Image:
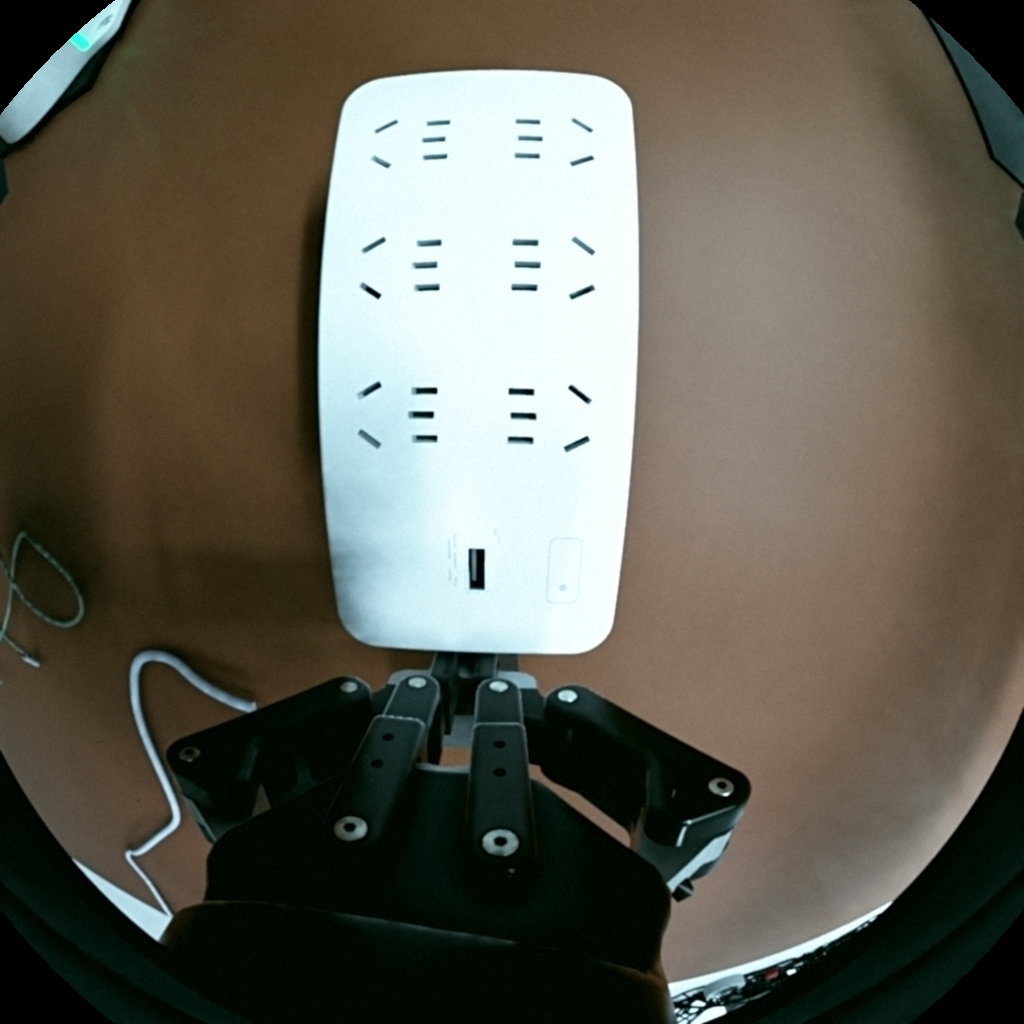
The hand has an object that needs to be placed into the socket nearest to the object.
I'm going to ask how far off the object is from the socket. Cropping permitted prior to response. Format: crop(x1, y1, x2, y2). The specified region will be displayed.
crop(400, 600, 540, 740)
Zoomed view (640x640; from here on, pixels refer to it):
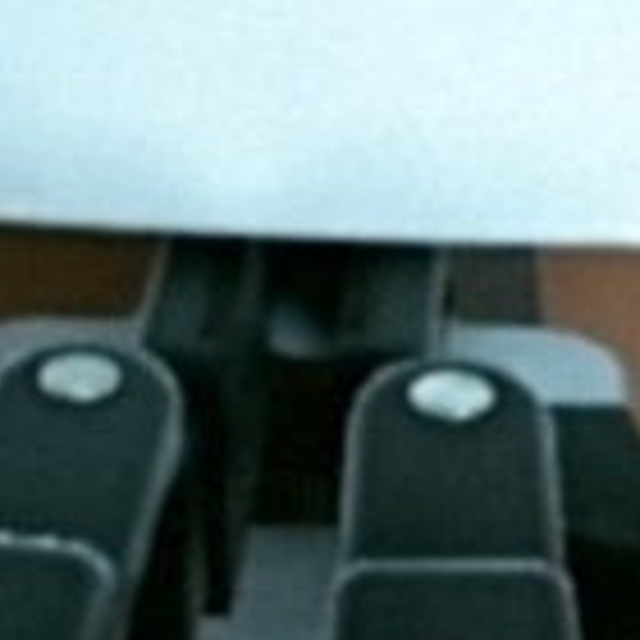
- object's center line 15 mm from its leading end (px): (314,175)
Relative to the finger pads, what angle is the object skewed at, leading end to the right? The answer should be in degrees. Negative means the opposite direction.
0
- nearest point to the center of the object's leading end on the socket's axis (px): (321,331)
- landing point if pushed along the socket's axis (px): (322,429)
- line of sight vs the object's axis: 53°
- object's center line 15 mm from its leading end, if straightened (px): (312,167)
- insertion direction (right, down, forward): [-0.01, 0.98, 0.22]
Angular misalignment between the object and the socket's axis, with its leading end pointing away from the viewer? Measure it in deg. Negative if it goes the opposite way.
4
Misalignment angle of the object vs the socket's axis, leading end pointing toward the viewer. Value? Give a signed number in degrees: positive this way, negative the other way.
-4
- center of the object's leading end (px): (318,330)
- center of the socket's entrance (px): (325,430)
